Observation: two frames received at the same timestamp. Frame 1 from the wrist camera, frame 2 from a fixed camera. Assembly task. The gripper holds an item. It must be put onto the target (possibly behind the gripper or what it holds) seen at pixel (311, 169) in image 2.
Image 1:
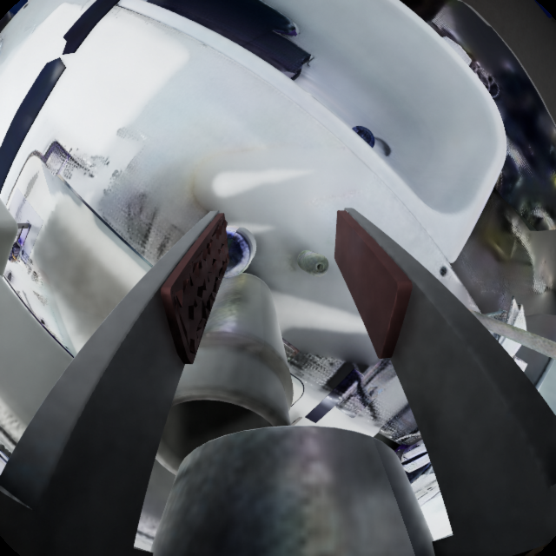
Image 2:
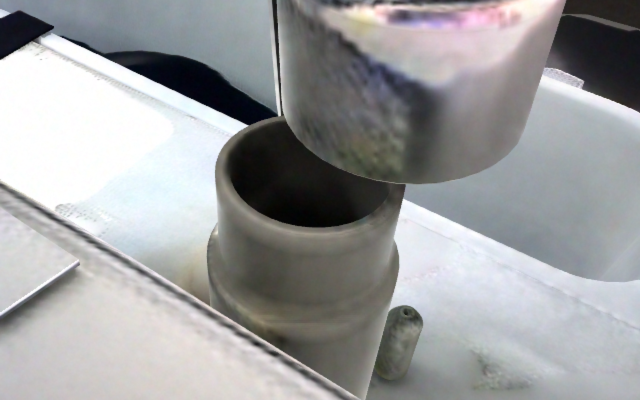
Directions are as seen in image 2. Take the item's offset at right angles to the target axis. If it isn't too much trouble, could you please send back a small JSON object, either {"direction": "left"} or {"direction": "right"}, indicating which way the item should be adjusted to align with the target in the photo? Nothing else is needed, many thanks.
{"direction": "left"}
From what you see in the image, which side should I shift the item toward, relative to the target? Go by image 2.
The left
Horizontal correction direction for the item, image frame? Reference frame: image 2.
left
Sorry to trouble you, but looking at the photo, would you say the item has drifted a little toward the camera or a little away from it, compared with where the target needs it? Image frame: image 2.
away
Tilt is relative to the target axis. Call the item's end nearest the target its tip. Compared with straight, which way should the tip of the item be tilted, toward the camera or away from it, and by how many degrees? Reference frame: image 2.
Toward the camera, 4°
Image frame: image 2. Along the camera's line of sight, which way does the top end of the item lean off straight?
Toward the camera
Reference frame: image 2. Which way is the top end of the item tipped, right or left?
It's tipped left.
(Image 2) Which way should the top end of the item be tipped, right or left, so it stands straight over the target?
It should be tipped right.
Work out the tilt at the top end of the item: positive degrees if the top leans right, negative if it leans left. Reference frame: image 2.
-4°
